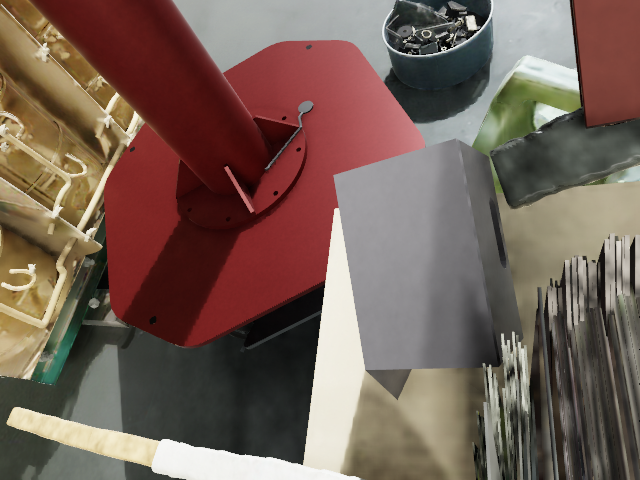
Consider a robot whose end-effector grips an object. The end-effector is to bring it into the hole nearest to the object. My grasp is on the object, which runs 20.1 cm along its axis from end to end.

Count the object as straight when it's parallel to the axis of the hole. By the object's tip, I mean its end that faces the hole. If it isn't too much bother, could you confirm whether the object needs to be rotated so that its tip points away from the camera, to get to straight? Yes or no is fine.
Yes

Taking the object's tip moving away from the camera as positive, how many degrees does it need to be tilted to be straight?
5°

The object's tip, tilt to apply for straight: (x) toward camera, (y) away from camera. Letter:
y

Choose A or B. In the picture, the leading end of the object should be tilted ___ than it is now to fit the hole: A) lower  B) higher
B

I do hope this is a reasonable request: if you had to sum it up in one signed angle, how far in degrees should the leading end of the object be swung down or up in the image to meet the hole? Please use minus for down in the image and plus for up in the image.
+9°

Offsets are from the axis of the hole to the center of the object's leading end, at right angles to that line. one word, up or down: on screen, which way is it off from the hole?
up
